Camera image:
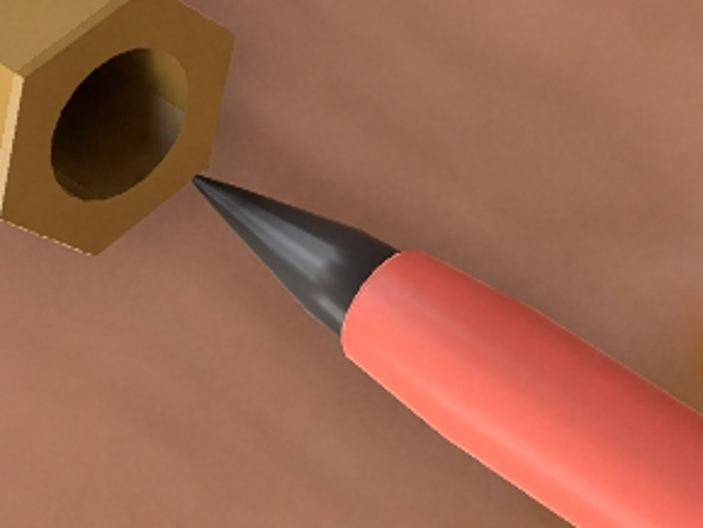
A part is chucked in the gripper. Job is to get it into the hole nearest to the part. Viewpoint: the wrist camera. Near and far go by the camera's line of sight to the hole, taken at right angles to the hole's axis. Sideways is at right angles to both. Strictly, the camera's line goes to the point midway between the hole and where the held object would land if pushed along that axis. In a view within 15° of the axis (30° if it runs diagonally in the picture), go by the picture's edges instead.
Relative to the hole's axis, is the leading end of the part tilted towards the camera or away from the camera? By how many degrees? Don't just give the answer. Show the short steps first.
Leading end at (195, 178)
30 mm back along its center line: (610, 451)
If it were straight, that would be at (581, 429)
The difference has a component of 44.4 px away from the camera
At about 8.12 px/mm, that's 44.4 / 8.12 = 5.5 mm
Its back end leans asin(5.5 / 30) = 11° that way, so its leading end points towards the camera
Answer: 11° towards
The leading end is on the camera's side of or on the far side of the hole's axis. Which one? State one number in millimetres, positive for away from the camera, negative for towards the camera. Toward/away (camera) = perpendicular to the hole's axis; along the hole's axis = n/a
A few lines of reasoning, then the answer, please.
Leading end at (195, 178), hole at (121, 124)
Gap along the axis ≈ 2.7 mm
Pushed straight in, it lands at (162, 157)
Its miss has a component of 52.9 px away from the camera
Scale that way ≈ 11.17 px/mm
Offset = 52.9 / 11.17 = 4.7 mm
Answer: 4.7
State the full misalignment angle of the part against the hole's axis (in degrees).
11
